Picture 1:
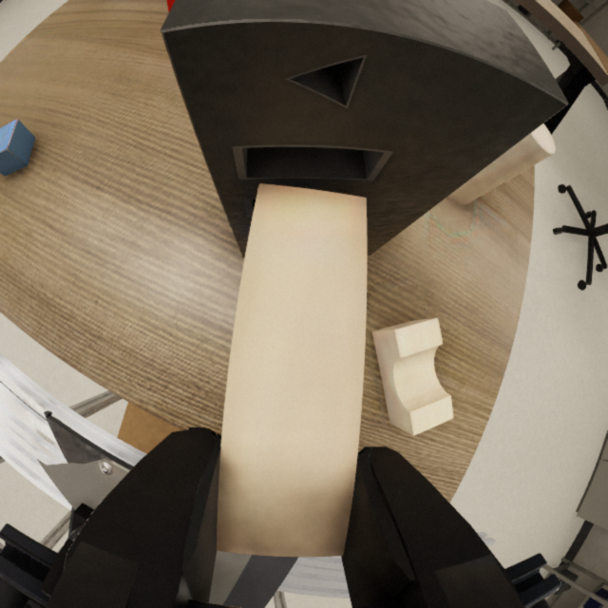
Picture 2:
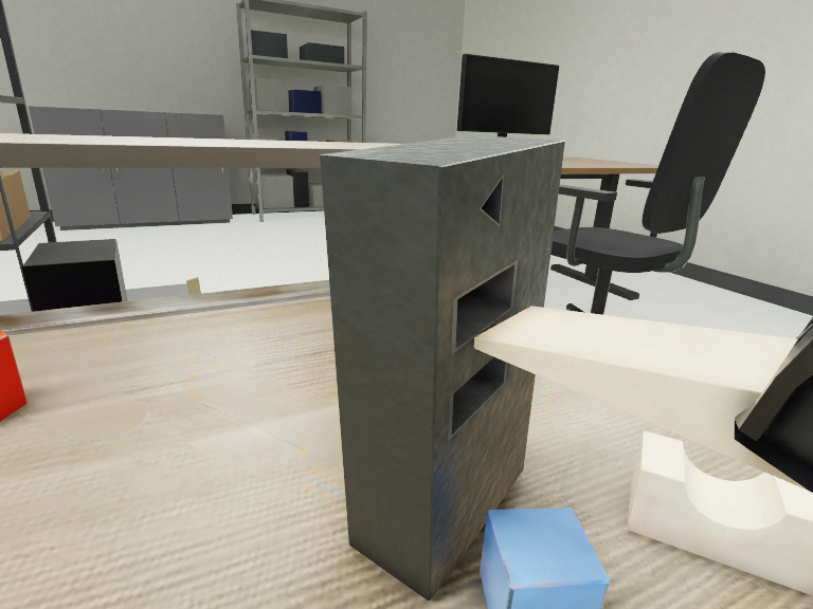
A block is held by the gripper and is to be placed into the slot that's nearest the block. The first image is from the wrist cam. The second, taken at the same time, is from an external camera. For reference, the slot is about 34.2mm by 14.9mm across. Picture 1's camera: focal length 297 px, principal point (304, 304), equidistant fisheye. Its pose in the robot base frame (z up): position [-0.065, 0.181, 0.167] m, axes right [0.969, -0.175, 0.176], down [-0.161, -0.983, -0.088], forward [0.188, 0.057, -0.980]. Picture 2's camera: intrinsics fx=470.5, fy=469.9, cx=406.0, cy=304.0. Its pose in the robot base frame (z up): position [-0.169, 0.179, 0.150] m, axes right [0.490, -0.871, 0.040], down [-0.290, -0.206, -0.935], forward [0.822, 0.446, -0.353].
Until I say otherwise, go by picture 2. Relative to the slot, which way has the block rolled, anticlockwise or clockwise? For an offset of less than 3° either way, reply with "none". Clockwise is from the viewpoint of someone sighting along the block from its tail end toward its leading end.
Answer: none
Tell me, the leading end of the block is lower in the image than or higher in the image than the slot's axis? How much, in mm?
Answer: Lower, 5 mm
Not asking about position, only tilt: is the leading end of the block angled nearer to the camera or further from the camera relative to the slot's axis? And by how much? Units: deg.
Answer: Further, 11°
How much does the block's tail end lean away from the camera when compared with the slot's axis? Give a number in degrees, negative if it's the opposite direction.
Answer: -11
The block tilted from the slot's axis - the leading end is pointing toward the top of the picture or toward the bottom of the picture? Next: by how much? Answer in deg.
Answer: Down, 2°
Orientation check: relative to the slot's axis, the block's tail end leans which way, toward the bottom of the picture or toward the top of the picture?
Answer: Up
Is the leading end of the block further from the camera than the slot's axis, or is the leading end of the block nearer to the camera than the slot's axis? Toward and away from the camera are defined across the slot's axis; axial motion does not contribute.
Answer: Further
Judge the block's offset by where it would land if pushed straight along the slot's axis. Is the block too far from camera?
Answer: Yes
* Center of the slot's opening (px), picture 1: (311, 163)
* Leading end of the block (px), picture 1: (313, 190)
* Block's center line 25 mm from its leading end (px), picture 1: (304, 278)
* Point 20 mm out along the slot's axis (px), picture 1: (316, 236)
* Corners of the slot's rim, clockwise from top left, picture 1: (241, 148), (384, 152), (367, 179), (246, 178)
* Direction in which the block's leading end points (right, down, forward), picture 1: [0.09, -0.97, 0.21]
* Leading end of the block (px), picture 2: (502, 325)
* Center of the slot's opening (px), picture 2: (487, 303)
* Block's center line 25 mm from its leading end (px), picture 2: (584, 346)
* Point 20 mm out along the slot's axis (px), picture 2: (554, 321)
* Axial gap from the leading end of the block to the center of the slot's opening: 5 mm
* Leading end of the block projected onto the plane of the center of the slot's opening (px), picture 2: (487, 320)
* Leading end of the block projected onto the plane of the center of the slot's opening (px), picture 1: (311, 174)
